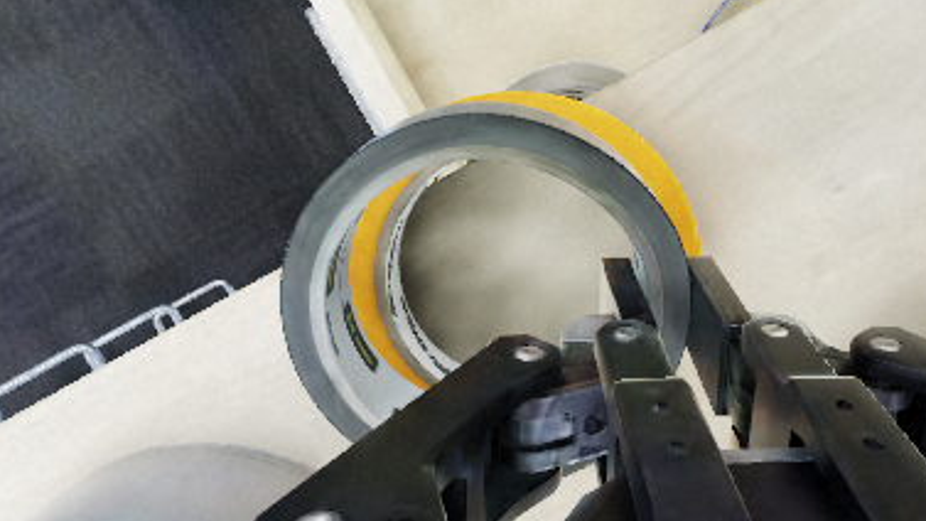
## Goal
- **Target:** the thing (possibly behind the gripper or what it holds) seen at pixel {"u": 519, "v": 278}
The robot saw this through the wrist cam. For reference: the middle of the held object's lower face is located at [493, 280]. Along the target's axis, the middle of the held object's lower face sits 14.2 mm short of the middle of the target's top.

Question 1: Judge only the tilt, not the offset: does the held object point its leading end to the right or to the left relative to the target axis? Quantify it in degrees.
Right, 1.2°
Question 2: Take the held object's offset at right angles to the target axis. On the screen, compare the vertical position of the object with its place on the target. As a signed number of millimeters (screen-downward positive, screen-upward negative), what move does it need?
+2.3 mm
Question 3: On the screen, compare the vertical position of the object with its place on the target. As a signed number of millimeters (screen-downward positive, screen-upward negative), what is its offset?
-2.3 mm
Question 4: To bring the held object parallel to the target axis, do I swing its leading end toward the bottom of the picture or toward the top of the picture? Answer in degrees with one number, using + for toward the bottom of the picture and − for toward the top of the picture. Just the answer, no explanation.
10.3
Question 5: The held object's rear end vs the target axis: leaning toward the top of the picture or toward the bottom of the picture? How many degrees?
Down, 10.3°
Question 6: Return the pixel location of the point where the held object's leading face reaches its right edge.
[671, 279]
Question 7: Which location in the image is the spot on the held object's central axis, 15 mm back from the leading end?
[490, 303]
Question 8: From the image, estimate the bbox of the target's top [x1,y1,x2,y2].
[328, 90, 702, 456]
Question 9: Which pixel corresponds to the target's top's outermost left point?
[328, 281]
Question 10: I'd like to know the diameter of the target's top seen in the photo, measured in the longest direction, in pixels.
374 px
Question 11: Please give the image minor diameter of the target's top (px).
364 px
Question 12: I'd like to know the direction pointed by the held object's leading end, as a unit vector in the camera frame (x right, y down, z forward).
[-0.06, -0.29, 0.95]
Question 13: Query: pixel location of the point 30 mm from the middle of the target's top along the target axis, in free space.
[521, 302]
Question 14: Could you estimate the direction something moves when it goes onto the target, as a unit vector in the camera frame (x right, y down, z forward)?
[-0.08, -0.12, 0.99]
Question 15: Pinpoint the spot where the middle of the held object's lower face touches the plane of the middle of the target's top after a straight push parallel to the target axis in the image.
[494, 270]
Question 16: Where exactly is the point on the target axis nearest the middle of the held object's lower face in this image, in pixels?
[520, 288]
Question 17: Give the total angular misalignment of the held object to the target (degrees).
10.4°
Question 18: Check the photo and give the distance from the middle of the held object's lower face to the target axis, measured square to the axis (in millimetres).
7.5 mm
